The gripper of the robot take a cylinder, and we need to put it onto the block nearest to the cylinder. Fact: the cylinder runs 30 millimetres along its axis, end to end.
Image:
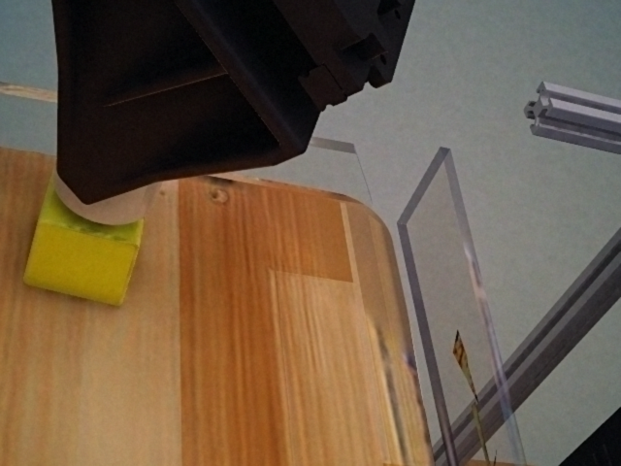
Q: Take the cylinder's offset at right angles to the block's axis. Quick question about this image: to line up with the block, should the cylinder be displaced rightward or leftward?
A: It should be displaced leftward.

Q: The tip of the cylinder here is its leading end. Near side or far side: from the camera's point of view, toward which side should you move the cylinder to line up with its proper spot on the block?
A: Far side

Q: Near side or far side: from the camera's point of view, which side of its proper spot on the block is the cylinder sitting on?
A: Near side

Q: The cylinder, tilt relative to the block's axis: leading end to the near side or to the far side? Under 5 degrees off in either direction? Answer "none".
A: none

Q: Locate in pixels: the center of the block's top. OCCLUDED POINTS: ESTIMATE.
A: (98, 195)

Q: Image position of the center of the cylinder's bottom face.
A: (104, 188)

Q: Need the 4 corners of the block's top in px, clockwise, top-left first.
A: (58, 149), (151, 173), (141, 244), (40, 220)

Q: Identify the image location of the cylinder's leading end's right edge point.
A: (154, 203)

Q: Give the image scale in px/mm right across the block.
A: 3.6

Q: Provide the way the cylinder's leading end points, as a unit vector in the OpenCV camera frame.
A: [-0.37, 0.65, 0.66]

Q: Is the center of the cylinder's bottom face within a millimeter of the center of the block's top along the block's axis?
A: No

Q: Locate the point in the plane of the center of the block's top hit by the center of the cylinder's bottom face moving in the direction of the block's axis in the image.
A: (100, 202)
